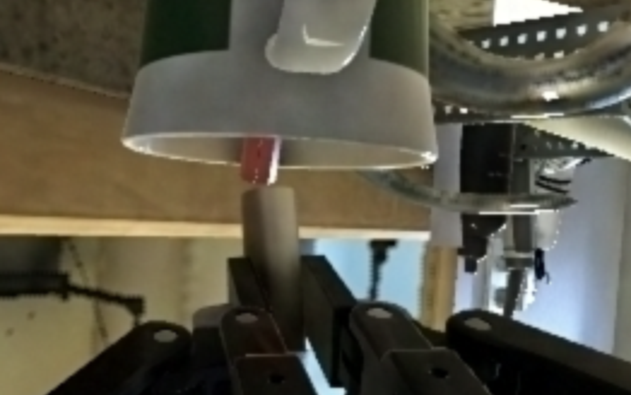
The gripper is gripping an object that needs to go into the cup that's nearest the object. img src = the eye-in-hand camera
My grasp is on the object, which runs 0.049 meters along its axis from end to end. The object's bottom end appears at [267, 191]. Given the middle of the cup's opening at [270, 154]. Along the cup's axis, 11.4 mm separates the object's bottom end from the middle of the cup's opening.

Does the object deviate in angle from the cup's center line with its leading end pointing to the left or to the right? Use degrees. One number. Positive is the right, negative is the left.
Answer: -8

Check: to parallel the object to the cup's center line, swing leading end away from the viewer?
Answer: No

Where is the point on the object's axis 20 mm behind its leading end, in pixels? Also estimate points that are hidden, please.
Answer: [272, 255]

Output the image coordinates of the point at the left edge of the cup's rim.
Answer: [133, 148]

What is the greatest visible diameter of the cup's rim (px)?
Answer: 295

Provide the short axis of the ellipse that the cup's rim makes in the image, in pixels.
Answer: 29

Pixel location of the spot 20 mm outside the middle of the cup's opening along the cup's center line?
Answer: [266, 219]

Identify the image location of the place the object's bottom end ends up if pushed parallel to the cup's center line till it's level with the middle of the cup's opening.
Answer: [269, 154]

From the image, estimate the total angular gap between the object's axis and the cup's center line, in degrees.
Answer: 13
